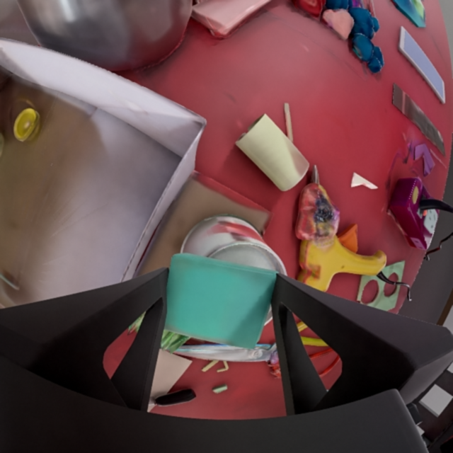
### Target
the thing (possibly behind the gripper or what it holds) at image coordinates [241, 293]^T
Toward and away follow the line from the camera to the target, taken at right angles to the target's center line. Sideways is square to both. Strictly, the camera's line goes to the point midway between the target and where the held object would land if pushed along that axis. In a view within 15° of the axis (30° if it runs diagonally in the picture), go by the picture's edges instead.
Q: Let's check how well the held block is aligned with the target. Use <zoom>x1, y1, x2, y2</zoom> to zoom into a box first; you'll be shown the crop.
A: <zoom>60, 160, 330, 430</zoom>
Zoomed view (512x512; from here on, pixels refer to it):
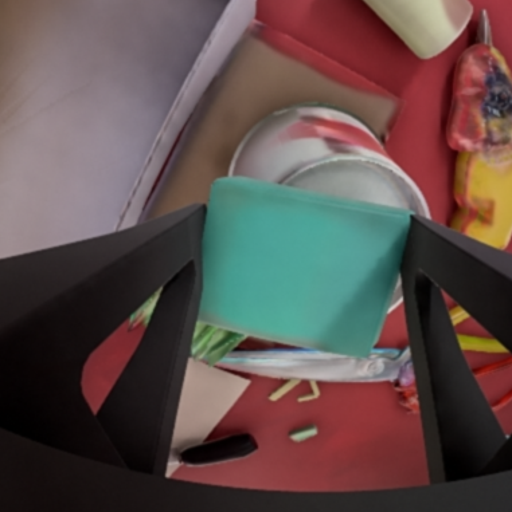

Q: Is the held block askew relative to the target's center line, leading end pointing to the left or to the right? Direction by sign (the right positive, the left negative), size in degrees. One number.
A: +8

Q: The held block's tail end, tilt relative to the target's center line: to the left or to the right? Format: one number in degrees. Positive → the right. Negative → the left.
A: -8

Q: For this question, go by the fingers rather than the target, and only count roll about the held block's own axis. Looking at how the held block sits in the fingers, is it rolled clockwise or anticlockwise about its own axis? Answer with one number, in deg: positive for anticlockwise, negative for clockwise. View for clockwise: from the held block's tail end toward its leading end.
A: -9

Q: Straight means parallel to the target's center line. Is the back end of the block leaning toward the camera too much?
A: Yes

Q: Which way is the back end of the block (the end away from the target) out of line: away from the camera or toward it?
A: Toward it

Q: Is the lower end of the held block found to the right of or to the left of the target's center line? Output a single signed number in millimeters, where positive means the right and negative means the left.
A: -10.1

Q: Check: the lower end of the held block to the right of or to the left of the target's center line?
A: left
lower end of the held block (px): x=308, y=268
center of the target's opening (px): x=343, y=252
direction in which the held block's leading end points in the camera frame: [-0.03, -0.10, 0.99]
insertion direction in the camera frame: [-0.19, -0.11, 0.98]
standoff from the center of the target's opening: 6.8 mm
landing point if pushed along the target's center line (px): x=303, y=257
